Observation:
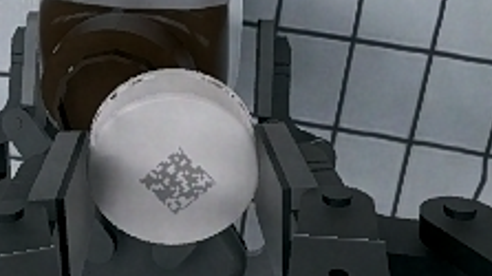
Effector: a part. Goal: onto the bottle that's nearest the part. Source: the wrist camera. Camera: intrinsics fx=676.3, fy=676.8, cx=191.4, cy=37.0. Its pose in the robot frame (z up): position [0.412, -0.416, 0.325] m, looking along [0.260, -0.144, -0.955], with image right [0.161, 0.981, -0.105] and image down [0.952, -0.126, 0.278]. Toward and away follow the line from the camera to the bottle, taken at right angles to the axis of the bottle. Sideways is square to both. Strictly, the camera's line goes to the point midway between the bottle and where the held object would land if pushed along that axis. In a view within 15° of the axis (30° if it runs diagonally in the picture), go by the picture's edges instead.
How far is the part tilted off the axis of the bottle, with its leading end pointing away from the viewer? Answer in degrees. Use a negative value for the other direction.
-0.8
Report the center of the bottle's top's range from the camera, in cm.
18.6 cm
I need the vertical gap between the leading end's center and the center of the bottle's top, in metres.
0.0237
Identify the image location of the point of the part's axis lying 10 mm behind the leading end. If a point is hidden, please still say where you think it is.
[173, 167]
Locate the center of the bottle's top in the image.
[112, 113]
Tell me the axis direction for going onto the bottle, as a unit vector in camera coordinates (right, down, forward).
[0.10, -0.28, 0.95]
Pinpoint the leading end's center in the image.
[173, 144]
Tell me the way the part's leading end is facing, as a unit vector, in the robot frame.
[-0.10, -0.13, -0.99]
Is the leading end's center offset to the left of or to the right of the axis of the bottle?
right
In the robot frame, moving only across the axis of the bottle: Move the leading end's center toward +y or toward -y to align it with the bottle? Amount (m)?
0.0199 m -y
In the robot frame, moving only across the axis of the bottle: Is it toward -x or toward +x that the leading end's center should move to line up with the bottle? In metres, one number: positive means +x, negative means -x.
-0.0005
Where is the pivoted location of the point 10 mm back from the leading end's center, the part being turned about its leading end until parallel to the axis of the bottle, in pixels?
[167, 164]
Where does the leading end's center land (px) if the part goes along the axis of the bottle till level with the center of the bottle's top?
[184, 106]
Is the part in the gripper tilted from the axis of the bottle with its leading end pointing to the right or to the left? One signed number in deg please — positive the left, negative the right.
9.1
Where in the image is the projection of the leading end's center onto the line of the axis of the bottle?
[90, 151]
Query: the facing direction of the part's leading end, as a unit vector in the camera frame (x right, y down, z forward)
[-0.04, -0.35, 0.94]
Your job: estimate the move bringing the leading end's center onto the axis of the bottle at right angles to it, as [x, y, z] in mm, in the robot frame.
[-0.5, -19.9, 0.0]
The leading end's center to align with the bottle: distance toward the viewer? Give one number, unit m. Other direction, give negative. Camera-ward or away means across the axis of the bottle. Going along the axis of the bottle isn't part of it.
-0.0102
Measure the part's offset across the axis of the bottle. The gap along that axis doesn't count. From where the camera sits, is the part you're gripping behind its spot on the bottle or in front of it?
In front
